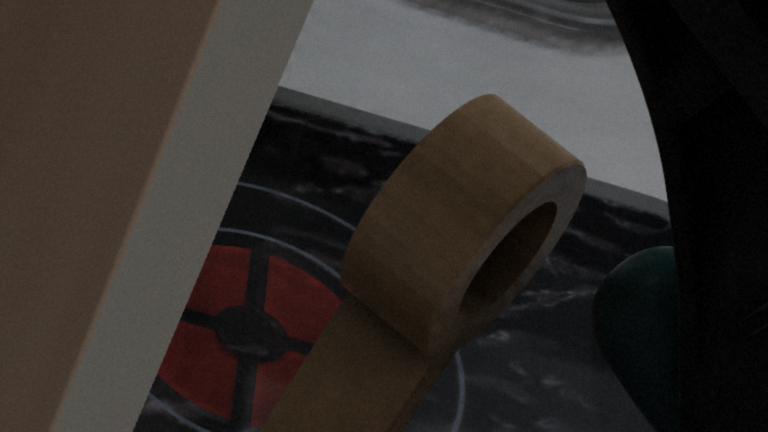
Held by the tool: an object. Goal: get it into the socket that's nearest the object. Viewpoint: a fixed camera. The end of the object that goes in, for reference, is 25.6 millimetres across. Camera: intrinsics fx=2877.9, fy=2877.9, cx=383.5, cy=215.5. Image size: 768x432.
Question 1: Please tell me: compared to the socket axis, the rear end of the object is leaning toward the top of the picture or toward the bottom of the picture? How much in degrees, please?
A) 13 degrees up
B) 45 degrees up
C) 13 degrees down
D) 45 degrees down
C

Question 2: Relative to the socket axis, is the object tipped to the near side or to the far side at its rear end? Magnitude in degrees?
far side, 11 degrees

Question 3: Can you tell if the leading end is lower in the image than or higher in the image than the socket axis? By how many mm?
higher, 12.2 mm

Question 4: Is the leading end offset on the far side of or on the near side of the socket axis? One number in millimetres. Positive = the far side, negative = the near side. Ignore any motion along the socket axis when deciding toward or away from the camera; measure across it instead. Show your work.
Leading end at (620, 263), socket at (508, 261)
Gap along the axis ≈ 15.1 mm
Pushed straight in, it lands at (555, 212)
Its miss has a component of 6.3 px to the far side
Scale that way ≈ 1.35 px/mm
Offset = 6.3 / 1.35 = 4.7 mm
Answer: 4.7
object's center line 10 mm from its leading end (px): (654, 307)
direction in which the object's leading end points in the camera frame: [-0.61, -0.79, 0.08]
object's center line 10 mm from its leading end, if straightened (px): (663, 297)
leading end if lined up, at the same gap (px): (572, 313)
